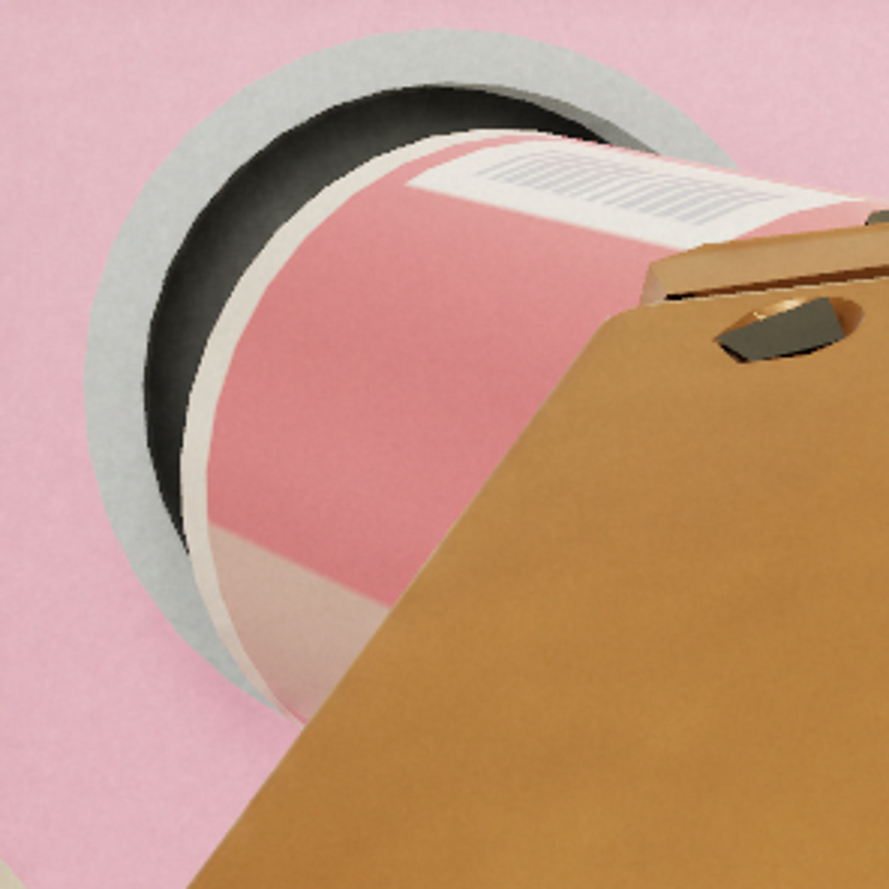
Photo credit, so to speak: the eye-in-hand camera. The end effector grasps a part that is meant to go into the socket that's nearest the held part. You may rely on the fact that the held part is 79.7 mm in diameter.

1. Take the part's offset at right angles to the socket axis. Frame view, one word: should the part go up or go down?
up

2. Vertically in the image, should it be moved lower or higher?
Higher

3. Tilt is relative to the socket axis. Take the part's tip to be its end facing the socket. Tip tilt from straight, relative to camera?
18° toward the camera.
